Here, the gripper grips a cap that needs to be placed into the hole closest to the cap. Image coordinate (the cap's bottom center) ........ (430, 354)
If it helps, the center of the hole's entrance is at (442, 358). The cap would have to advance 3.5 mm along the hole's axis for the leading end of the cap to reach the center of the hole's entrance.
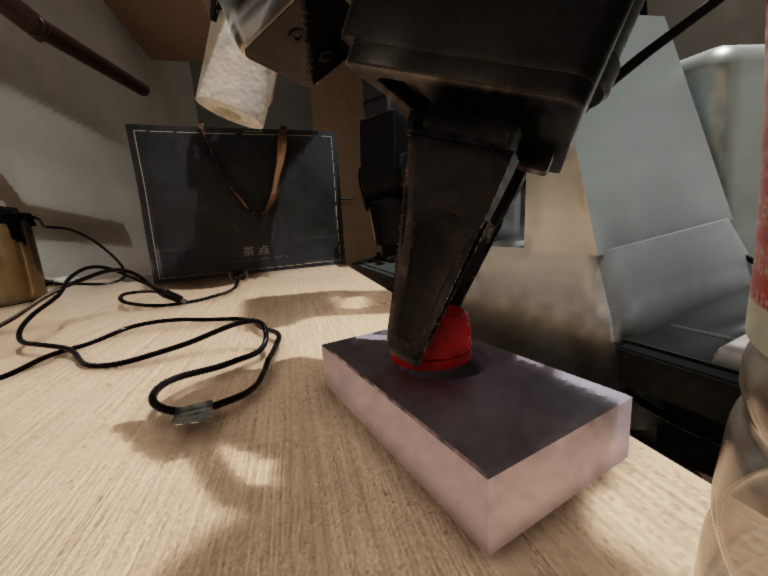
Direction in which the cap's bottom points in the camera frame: [0.07, 0.98, 0.19]
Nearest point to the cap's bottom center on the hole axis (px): (441, 350)
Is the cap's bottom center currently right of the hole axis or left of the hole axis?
Left
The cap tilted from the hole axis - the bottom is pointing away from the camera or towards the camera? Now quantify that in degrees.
0°
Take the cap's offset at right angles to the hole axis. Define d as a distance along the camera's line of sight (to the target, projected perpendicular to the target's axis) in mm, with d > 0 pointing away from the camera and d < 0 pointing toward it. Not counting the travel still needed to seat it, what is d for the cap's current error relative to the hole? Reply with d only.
-4.0
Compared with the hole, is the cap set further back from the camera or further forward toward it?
Further forward
